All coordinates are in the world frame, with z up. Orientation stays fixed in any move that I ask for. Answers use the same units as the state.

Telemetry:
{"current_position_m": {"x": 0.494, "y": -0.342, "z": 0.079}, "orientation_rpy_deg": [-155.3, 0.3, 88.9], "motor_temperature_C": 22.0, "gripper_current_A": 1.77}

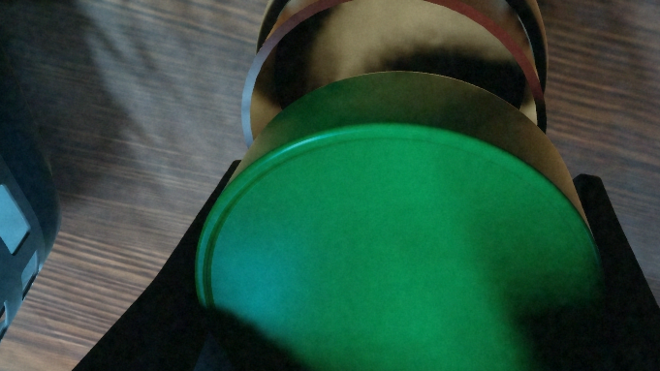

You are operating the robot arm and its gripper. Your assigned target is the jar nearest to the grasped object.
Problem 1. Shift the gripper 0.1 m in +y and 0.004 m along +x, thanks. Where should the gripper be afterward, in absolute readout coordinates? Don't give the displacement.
{"x": 0.498, "y": -0.242, "z": 0.079}
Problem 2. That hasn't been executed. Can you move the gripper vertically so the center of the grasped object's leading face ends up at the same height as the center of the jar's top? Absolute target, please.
{"x": 0.494, "y": -0.342, "z": 0.065}
